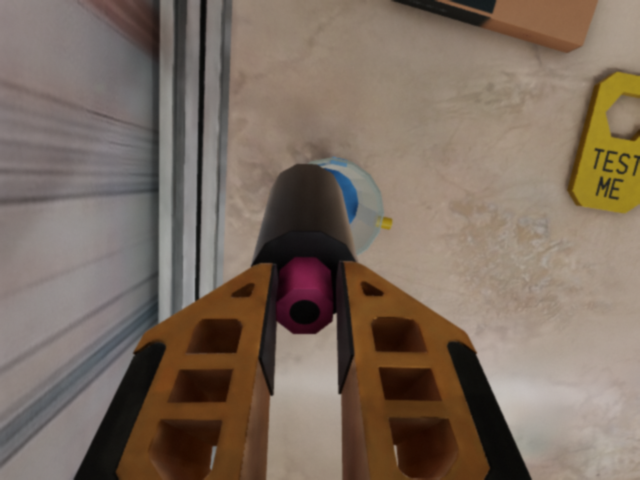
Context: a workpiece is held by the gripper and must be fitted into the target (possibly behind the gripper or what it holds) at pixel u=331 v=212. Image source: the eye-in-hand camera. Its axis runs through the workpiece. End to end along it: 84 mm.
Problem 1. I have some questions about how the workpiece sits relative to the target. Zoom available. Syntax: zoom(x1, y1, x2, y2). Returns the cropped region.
zoom(100, 80, 430, 410)
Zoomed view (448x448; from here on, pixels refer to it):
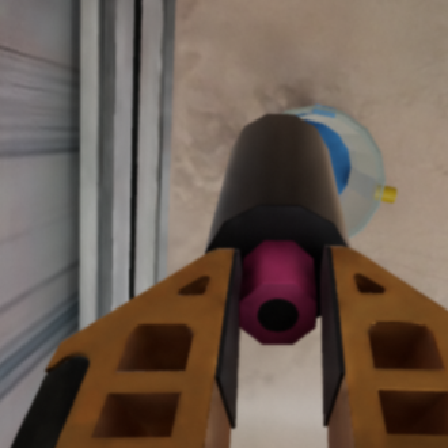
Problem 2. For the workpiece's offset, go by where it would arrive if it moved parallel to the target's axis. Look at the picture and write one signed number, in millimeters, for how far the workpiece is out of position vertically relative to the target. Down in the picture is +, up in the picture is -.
-7 mm
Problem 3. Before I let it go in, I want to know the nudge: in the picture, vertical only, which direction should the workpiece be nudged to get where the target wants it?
Down
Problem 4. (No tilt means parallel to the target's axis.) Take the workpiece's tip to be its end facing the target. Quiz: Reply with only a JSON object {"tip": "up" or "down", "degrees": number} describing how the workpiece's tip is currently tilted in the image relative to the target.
{"tip": "up", "degrees": 18}
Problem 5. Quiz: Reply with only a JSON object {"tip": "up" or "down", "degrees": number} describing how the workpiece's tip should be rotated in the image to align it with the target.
{"tip": "down", "degrees": 18}
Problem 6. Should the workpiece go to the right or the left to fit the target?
It should go to the right.
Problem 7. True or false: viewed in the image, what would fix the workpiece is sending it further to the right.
True
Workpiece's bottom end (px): (280, 160)
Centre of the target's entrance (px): (314, 180)
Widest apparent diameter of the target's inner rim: 128 px
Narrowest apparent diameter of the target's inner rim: 125 px
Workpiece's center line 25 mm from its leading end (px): (279, 190)
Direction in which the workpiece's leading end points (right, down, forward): [-0.03, -0.45, 0.89]
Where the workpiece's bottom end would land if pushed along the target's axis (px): (280, 159)
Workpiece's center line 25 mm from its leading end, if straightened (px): (280, 164)
